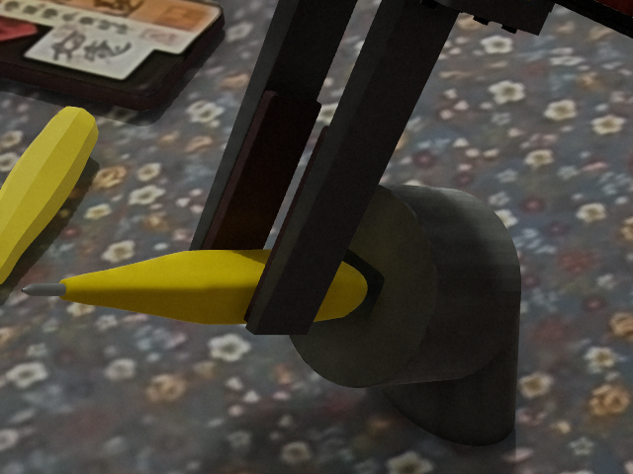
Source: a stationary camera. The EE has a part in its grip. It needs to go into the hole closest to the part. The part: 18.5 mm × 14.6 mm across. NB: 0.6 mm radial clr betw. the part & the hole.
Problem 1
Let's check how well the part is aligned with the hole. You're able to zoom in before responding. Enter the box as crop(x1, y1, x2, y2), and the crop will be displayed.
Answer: crop(160, 164, 470, 474)
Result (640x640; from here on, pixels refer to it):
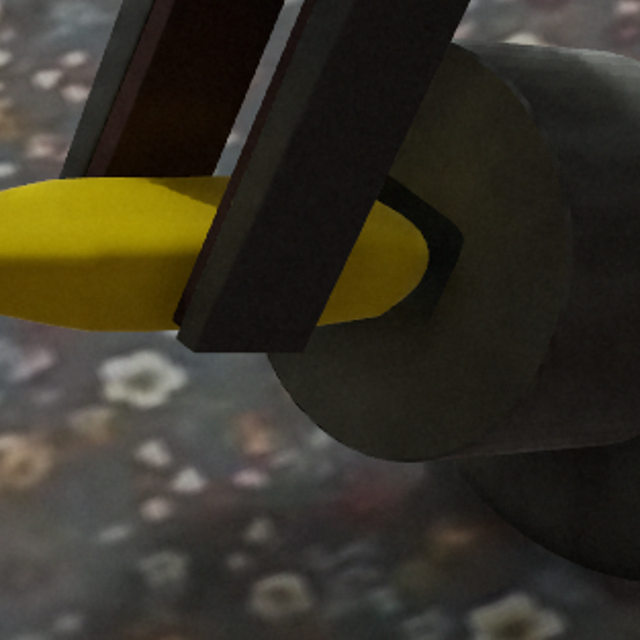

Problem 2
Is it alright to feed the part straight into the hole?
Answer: Yes. It's lined up and straight, so slide it straight in.

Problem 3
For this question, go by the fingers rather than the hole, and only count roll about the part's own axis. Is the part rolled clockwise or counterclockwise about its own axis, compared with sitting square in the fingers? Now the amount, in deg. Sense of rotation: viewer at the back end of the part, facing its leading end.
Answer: clockwise, 4 degrees

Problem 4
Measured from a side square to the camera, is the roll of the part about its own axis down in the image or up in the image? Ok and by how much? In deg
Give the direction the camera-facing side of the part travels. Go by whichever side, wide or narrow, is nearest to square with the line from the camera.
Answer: down, 33 degrees
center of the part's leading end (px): (392, 249)
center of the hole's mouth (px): (397, 248)
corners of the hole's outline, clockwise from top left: (372, 162), (469, 234), (423, 335), (328, 261)
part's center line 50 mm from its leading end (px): (129, 254)
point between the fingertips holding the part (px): (173, 285)
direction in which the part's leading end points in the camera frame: [0.66, 0.02, 0.75]
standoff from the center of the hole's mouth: 1.3 mm
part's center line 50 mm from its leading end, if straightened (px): (129, 250)
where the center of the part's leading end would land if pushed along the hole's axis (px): (398, 249)
